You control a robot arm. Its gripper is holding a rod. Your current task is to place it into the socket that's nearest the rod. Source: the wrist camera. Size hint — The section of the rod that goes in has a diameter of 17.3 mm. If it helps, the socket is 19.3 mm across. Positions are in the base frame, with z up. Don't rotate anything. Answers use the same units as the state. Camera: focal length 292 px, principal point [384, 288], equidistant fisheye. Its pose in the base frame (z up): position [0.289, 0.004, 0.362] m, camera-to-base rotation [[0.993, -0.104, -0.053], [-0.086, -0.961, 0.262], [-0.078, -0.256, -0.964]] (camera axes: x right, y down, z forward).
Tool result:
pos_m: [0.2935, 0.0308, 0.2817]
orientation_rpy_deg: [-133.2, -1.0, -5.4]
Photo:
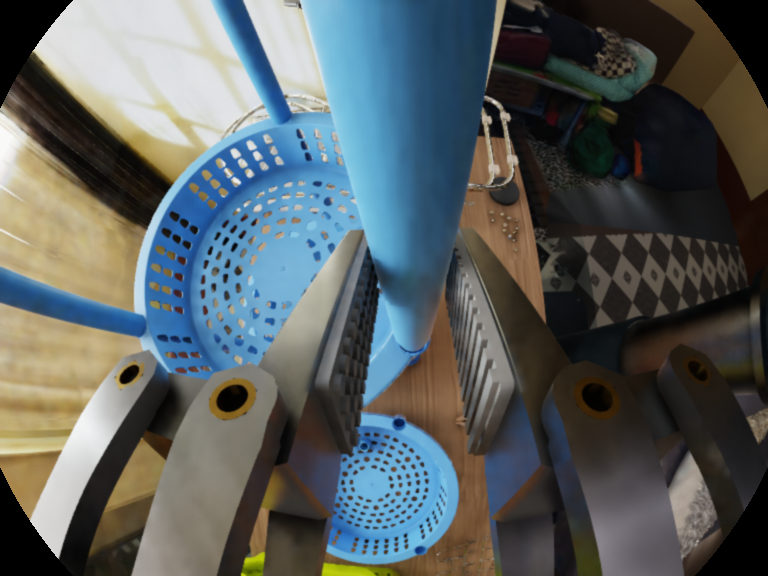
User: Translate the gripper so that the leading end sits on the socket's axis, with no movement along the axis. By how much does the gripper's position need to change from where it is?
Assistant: [0.0001, 0.0004, 0.0000]
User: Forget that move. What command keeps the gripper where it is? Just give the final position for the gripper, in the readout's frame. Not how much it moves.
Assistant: [0.2935, 0.0308, 0.2817]
